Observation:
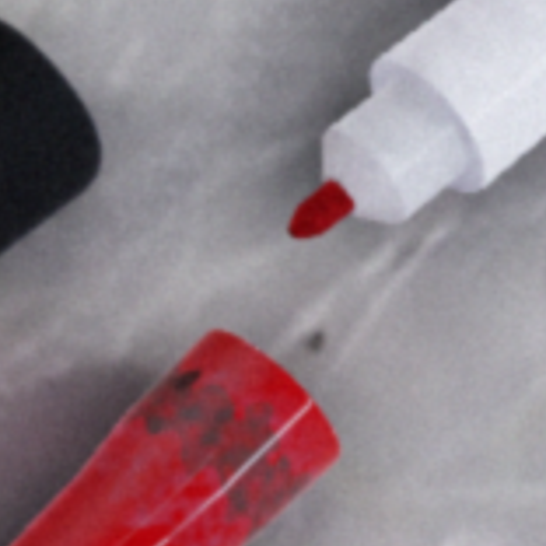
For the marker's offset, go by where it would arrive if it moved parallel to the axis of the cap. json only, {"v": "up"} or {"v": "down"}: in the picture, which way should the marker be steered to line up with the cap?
{"v": "down"}
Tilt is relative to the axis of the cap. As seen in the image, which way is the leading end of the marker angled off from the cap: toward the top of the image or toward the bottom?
top
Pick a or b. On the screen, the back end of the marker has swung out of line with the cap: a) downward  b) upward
a
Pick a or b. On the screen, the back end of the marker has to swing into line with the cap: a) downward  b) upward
b
